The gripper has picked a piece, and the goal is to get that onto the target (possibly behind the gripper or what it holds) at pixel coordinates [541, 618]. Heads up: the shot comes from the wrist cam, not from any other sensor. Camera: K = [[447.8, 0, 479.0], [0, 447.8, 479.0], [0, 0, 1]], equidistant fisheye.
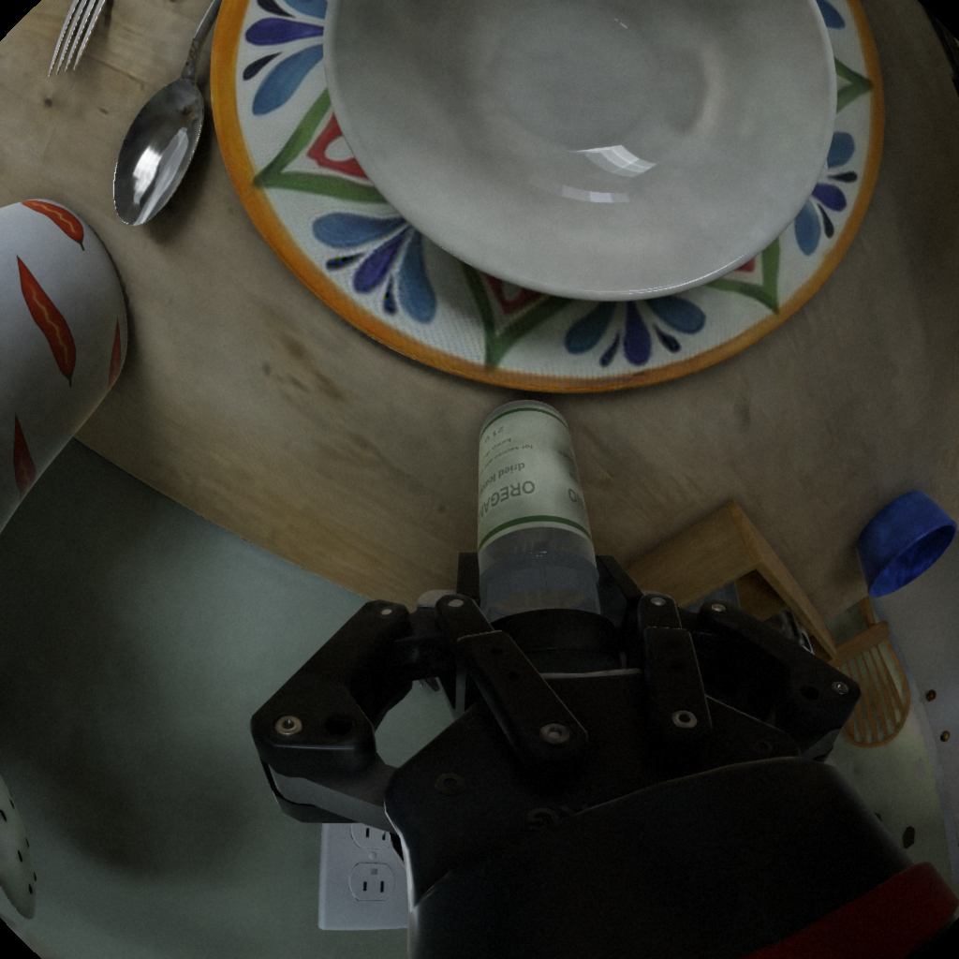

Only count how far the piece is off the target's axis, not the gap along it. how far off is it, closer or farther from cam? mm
closer, 3 mm
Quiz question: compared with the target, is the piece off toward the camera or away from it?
Toward it
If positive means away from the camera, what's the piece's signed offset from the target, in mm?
-3 mm
